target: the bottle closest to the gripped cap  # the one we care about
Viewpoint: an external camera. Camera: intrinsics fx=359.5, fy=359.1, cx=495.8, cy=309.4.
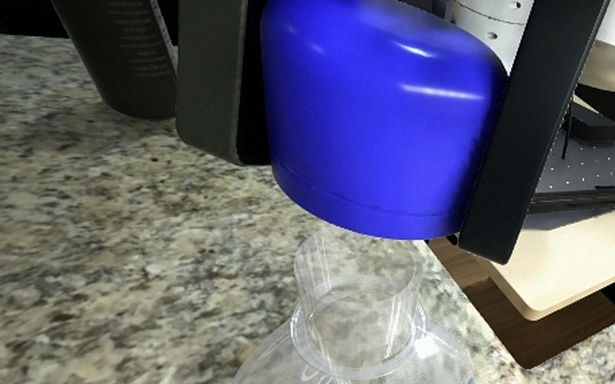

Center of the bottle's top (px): [361, 262]
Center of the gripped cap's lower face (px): [386, 180]
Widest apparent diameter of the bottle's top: 130 px
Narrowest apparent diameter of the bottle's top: 87 px
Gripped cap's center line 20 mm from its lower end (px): [403, 26]
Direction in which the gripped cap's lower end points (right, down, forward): [-0.31, 0.67, 0.68]
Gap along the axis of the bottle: 23.7 mm
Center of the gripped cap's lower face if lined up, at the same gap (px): [360, 158]
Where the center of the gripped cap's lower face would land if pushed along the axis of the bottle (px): [381, 281]
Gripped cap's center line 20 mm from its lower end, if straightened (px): [394, 26]
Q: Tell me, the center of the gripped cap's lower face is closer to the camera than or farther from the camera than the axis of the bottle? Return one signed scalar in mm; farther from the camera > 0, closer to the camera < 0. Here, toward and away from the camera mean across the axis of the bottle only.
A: -5.0
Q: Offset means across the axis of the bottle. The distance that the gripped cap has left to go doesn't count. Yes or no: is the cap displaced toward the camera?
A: Yes
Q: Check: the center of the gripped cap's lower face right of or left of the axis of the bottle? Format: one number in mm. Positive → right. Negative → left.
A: 4.0
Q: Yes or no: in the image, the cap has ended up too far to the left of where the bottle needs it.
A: No
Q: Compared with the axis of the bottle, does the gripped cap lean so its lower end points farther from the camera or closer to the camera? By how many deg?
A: Closer, 4.6°
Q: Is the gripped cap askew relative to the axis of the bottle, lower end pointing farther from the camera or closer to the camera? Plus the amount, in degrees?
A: Closer, 4.6°
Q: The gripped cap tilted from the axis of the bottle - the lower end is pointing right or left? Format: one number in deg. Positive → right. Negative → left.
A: -3.2
